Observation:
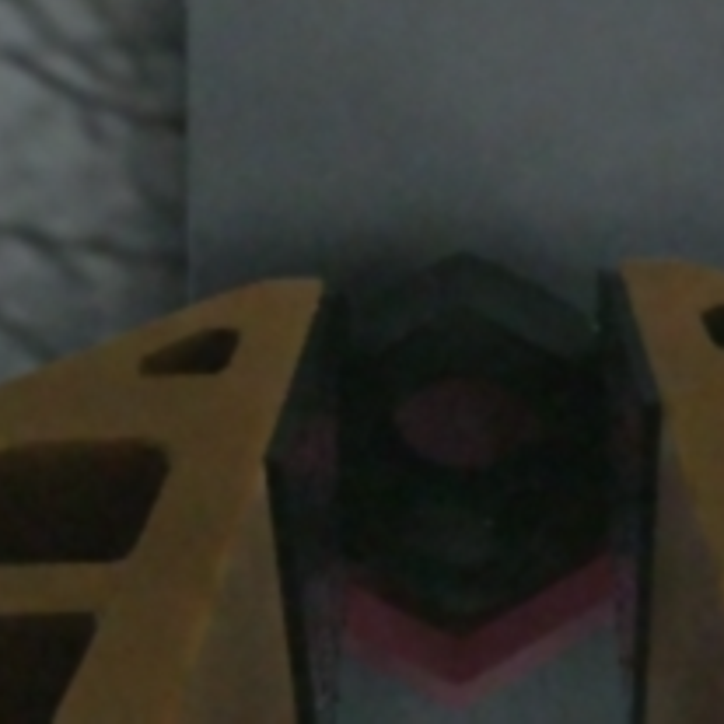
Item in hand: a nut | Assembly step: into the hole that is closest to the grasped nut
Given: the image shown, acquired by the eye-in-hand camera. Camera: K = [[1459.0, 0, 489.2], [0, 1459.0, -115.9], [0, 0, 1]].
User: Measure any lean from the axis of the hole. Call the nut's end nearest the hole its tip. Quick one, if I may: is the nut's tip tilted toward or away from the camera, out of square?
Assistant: Toward

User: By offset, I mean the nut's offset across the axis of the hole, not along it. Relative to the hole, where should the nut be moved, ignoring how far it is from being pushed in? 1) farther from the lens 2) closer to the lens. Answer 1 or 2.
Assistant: 1
